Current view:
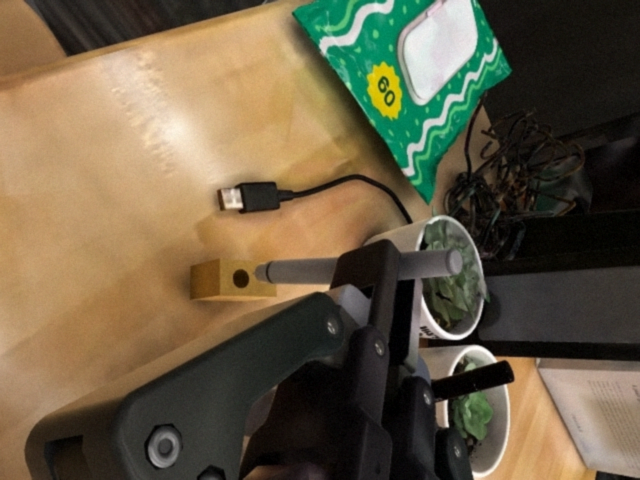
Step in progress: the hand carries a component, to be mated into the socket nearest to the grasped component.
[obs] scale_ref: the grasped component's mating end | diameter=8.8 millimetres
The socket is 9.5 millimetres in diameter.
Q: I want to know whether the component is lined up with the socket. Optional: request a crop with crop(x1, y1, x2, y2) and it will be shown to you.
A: crop(190, 210, 310, 330)
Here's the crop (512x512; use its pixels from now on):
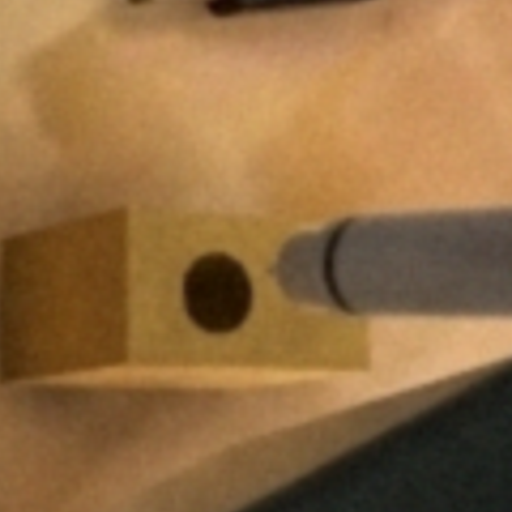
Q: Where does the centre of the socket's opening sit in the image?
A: (217, 293)
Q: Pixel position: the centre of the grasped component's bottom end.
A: (268, 271)
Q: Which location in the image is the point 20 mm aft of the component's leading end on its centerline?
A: (385, 265)
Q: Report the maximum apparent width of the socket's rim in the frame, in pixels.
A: 83
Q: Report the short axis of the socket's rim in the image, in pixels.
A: 69
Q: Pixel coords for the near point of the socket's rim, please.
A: (182, 300)
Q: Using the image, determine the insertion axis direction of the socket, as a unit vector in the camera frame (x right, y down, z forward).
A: [-0.67, 0.17, 0.72]
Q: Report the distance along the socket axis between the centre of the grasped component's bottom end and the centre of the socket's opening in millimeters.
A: 13.9 mm
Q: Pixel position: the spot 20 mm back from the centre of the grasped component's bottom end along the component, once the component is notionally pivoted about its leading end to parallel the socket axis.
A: (380, 248)
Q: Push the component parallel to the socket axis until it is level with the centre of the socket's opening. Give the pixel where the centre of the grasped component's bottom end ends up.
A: (198, 285)
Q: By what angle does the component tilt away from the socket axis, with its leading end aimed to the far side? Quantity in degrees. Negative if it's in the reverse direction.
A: -0.7
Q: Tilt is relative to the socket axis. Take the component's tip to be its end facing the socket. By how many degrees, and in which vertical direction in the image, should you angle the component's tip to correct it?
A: 5.0° down
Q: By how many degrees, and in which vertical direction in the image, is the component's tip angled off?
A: 5.0° up
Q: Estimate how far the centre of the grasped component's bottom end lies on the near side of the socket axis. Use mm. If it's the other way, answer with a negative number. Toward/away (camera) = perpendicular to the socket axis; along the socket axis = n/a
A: 2.4
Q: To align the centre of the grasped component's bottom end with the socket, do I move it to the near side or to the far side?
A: Far side
